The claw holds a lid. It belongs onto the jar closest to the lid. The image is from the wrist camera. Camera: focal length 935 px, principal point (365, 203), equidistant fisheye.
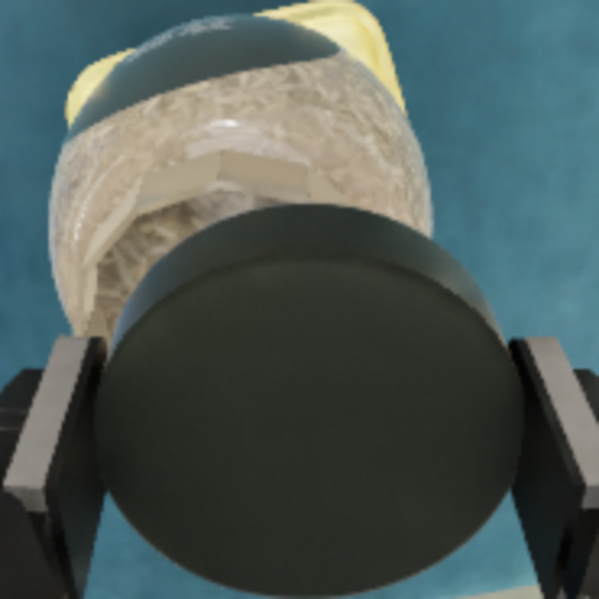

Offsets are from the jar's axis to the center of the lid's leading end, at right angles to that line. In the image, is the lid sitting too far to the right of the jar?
Yes

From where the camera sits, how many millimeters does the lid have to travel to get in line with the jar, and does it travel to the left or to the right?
11.7 mm, to the left

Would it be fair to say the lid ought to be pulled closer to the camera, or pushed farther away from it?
pulled
